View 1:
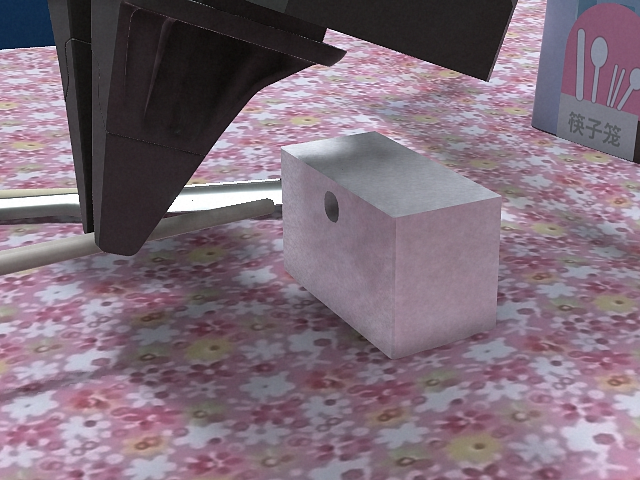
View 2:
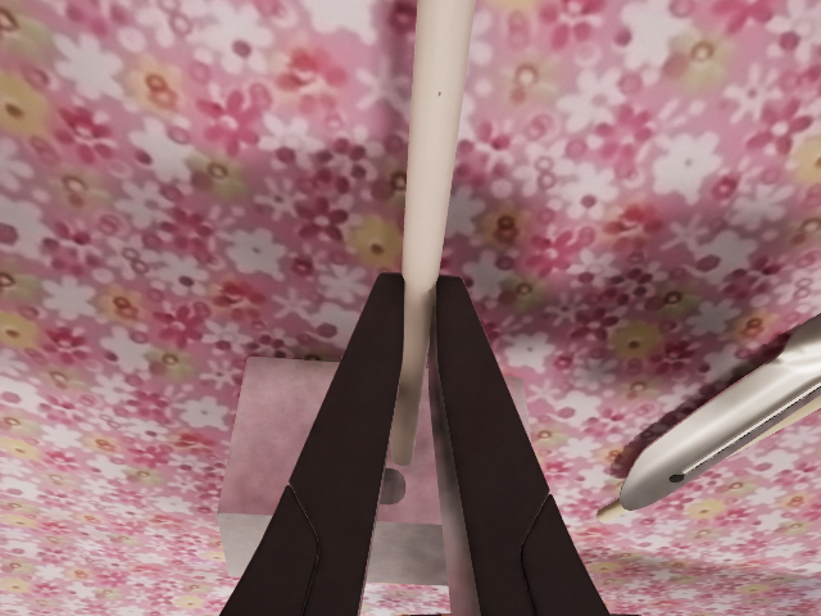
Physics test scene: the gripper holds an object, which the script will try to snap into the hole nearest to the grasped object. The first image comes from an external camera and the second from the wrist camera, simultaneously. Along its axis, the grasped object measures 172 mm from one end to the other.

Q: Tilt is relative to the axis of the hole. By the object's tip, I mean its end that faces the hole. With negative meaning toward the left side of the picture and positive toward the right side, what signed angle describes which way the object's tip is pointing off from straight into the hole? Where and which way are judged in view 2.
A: +3°

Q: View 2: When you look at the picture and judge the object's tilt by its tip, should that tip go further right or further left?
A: The tip should go further left.

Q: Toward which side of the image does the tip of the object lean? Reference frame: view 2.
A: Right

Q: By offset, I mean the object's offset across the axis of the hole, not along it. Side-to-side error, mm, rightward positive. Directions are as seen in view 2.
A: 2.3 mm

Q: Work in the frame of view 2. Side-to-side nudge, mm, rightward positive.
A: -2.3 mm

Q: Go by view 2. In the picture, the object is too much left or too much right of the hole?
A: Too much right

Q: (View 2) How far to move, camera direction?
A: 2.9 mm away from the camera.
